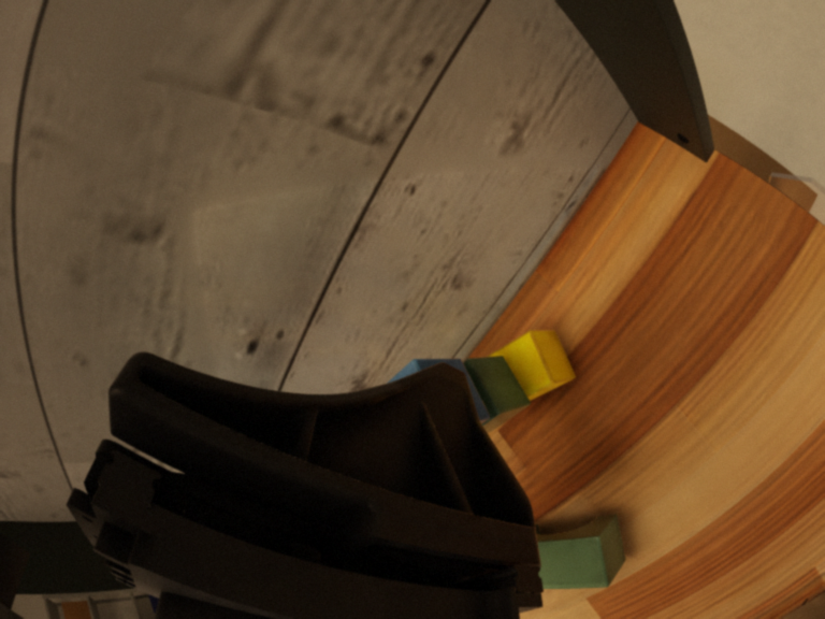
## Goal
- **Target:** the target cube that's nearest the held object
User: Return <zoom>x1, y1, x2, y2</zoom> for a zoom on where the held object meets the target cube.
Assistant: <zoom>370, 350, 530, 510</zoom>
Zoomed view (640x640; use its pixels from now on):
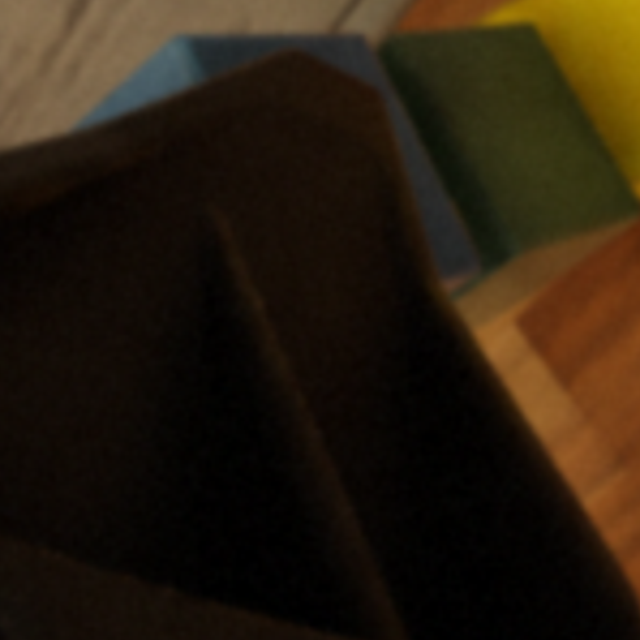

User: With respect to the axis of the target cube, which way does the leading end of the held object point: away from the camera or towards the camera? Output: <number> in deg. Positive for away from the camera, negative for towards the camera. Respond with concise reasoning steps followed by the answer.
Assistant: Leading end at [337, 211]
10 mm back along its center line: [275, 220]
If it were straight, that would be at [275, 224]
The difference has a component of 1.3 px towards the camera
At about 7.02 px/mm, that's 1.3 / 7.02 = 0.2 mm
Its tail end leans asin(0.2 / 10) = 1° that way, so its leading end points away from the camera
Answer: 1

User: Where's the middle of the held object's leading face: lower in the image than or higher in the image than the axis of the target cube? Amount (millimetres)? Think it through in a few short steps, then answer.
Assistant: Leading end at [337, 211], target cube at [369, 205]
Gap along the axis ≈ 7.6 mm
Pushed straight on, it lands at [380, 203]
Its miss has a component of 0.3 px up in the image
Scale that way ≈ 8.79 px/mm
Offset = 0.3 / 8.79 = 0.0 mm
Answer: 0.0 mm

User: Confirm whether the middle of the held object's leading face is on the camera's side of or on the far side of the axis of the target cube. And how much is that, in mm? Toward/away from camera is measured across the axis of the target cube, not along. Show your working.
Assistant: Leading end at [337, 211], target cube at [369, 205]
Gap along the axis ≈ 7.6 mm
Pushed straight on, it lands at [380, 203]
Its miss has a component of 11.1 px towards the camera
Scale that way ≈ 6.85 px/mm
Offset = 11.1 / 6.85 = 1.6 mm
Answer: 1.6 mm to the camera's side
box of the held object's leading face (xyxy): [204, 27, 490, 385]
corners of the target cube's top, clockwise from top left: [238, 162], [392, 26], [520, 253], [345, 374]
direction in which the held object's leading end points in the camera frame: [0.71, 0.09, 0.70]
